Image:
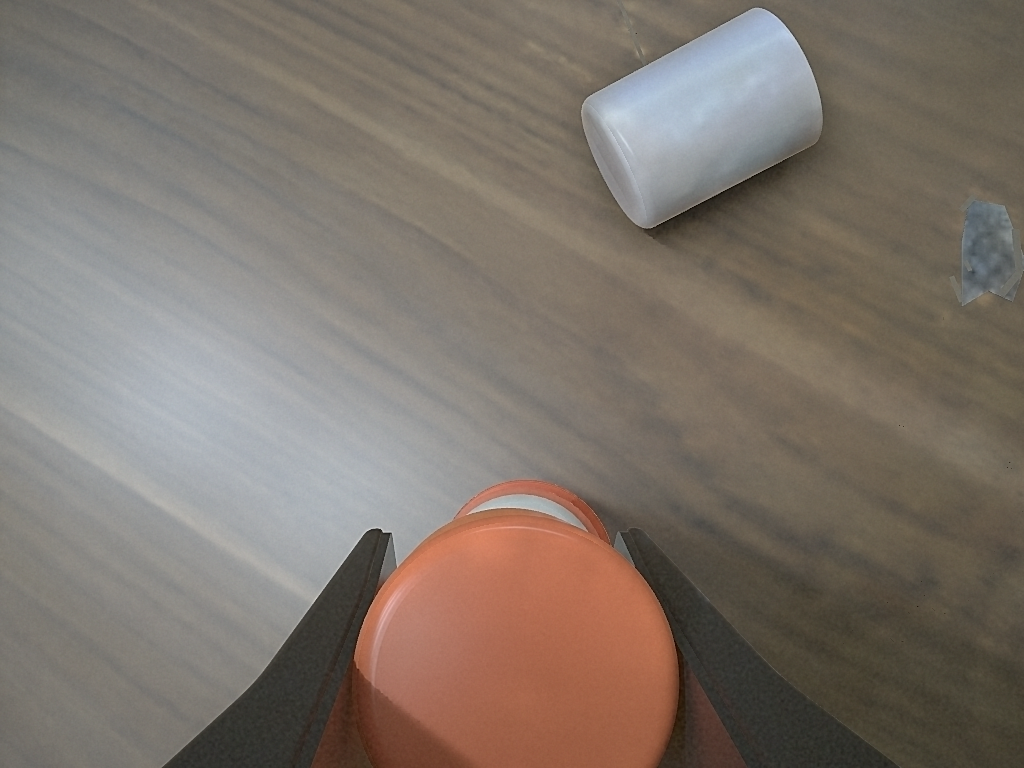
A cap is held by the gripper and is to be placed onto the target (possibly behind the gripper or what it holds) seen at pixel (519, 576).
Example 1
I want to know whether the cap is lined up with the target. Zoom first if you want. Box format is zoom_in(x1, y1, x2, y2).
zoom_in(260, 258, 770, 768)
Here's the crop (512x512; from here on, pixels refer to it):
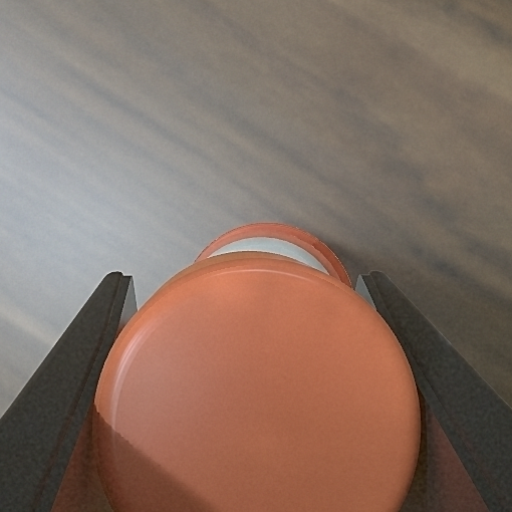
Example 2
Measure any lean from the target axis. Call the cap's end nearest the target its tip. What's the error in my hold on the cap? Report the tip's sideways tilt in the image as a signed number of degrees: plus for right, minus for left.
-6°
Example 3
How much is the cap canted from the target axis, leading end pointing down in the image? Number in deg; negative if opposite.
-1
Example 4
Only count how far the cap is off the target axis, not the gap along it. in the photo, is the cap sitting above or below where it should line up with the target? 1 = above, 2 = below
2
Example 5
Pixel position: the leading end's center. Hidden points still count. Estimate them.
x=249, y=380
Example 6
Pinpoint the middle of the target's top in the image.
x=260, y=320
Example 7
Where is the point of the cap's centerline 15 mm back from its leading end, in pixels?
x=254, y=406
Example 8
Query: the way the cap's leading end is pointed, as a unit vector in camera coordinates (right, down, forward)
[-0.03, 0.11, 0.99]
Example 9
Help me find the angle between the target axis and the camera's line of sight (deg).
6
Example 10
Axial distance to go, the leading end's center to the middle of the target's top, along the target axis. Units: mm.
Hard to tell when looking along the axis: roughly 21 to 36 mm. A side view would settle it.
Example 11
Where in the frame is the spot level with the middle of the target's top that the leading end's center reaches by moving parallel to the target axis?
x=265, y=349
